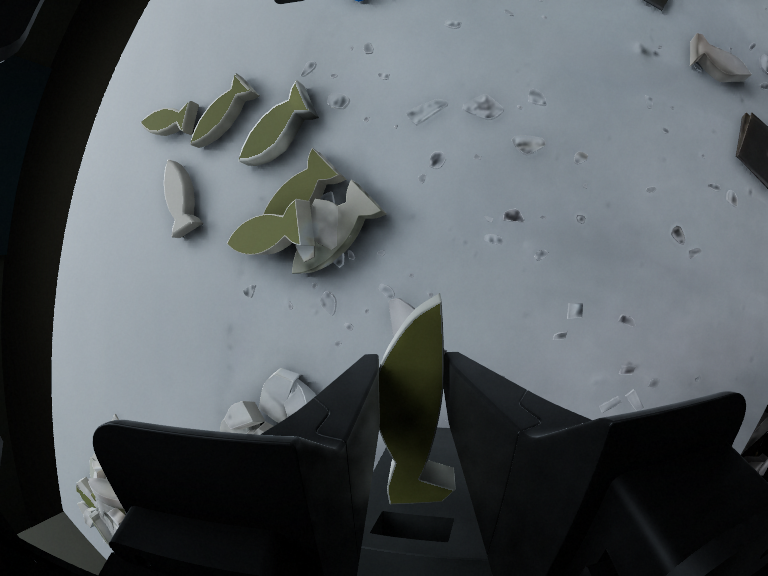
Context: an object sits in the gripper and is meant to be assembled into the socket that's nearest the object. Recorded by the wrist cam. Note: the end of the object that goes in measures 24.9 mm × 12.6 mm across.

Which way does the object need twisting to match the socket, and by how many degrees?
Clockwise, 11°
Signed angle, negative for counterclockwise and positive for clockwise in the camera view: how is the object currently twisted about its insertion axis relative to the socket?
-11°
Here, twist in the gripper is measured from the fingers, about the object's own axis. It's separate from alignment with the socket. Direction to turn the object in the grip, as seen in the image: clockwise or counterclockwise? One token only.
counterclockwise
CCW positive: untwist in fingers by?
+2°
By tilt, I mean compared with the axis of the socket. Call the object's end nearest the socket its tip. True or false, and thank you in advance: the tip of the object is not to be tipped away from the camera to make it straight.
True
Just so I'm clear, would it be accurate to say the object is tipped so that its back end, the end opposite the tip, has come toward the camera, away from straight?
Yes
